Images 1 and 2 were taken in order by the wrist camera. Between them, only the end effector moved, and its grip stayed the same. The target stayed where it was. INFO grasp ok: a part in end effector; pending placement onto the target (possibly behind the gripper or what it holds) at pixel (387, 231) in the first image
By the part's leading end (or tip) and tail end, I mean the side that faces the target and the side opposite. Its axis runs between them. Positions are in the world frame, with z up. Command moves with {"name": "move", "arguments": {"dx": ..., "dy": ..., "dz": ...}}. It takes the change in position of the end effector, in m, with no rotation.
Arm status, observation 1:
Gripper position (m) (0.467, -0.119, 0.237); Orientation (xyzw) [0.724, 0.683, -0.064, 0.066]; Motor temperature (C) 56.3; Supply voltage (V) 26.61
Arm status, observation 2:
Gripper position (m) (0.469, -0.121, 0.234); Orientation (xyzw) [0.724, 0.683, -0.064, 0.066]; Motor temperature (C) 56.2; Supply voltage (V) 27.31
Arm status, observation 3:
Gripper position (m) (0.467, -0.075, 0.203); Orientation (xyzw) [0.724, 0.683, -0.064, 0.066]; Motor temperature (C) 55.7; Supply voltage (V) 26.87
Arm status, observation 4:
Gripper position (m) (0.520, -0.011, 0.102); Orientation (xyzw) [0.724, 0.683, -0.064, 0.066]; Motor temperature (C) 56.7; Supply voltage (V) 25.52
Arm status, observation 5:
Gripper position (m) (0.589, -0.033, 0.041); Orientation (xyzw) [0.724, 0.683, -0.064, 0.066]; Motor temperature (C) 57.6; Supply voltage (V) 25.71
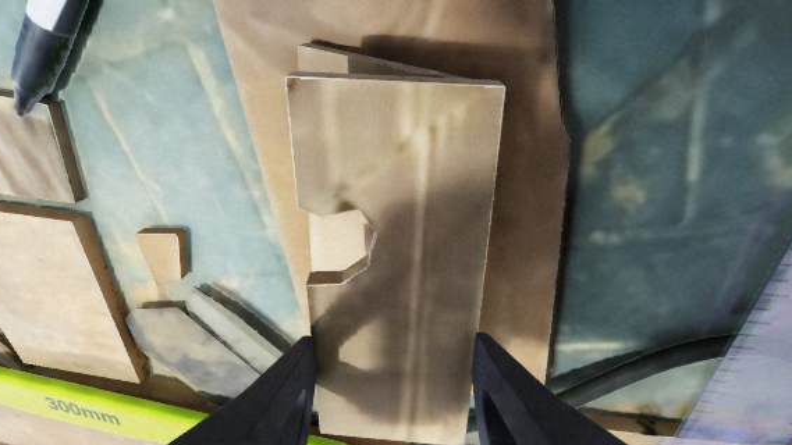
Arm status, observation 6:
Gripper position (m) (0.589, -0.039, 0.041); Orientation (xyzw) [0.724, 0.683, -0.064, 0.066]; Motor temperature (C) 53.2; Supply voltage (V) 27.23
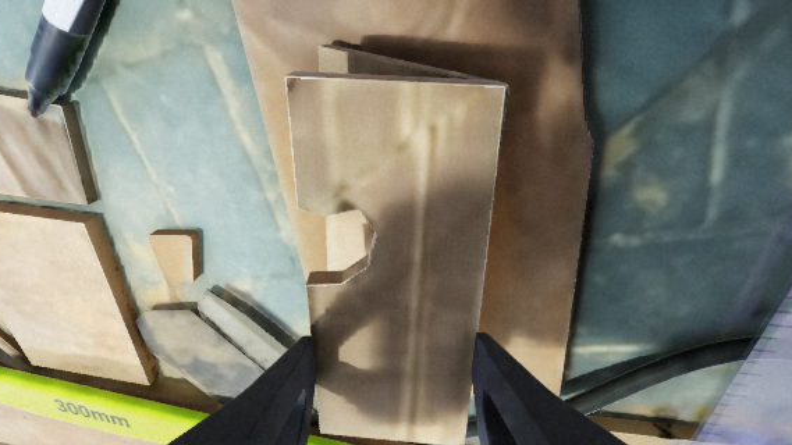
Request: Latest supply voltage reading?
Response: 27.23 V
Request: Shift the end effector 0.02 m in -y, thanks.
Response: {"name": "move", "arguments": {"dx": 0.000, "dy": -0.020, "dz": 0.000}}
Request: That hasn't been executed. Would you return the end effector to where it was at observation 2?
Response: {"name": "move", "arguments": {"dx": -0.120, "dy": -0.082, "dz": 0.193}}
